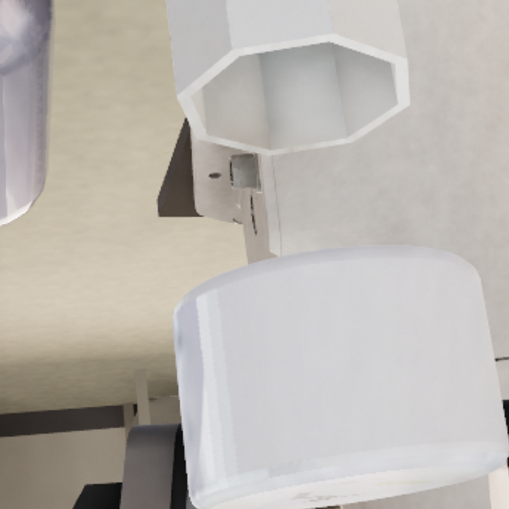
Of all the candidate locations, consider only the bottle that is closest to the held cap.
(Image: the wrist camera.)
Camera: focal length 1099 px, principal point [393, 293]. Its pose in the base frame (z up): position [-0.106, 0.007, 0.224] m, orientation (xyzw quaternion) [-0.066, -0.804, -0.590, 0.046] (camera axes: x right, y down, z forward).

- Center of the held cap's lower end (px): [326, 291]
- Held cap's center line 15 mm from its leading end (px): [345, 428]
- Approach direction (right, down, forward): [-0.15, -0.94, 0.30]
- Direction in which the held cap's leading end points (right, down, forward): [-0.15, -0.95, 0.26]
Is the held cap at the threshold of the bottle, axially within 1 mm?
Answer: No
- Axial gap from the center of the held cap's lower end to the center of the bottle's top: 23.1 mm
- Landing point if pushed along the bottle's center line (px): [299, 100]
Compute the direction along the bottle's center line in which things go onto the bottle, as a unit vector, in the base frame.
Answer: [0.00, 0.00, -1.00]
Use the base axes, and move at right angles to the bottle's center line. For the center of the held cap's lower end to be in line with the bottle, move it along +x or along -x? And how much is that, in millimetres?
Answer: 0.0 mm
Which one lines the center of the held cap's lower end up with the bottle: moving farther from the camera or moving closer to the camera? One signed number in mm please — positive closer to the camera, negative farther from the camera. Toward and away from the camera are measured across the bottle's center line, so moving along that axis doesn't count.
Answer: -0.2
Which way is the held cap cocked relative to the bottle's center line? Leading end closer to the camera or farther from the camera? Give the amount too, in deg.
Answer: 3° closer
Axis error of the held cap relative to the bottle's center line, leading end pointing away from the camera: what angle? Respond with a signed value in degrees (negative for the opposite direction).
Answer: -3
